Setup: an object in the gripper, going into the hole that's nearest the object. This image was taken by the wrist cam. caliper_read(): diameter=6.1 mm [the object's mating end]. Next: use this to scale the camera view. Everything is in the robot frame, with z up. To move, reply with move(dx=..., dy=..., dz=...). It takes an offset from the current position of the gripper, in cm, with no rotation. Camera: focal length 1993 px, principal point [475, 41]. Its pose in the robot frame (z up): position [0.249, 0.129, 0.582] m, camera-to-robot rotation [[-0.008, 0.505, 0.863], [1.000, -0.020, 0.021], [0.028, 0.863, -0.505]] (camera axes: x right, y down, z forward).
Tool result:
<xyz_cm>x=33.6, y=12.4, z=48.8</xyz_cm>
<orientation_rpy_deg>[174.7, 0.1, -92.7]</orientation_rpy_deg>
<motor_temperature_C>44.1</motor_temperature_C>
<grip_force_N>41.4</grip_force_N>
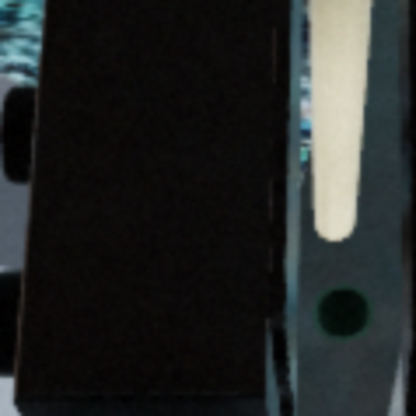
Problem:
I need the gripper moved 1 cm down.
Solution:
move(dx=0.0, dy=0.0, dz=-1.0)
